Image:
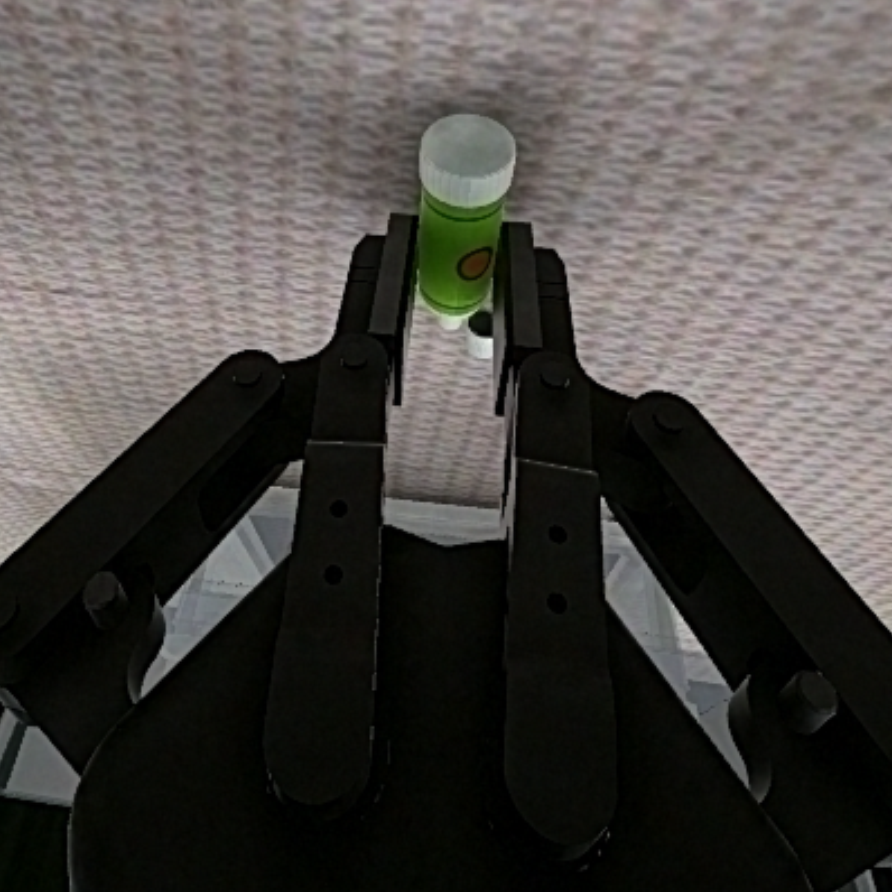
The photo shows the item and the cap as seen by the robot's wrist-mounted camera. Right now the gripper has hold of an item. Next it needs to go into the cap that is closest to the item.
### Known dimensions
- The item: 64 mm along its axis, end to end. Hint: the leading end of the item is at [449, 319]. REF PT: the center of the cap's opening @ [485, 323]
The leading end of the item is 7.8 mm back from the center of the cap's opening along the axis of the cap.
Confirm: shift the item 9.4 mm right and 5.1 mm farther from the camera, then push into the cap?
Yes. It's already straight, so go ahead.
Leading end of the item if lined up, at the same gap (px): [487, 308]
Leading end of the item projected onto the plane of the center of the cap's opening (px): [448, 335]
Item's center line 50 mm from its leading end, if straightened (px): [460, 192]
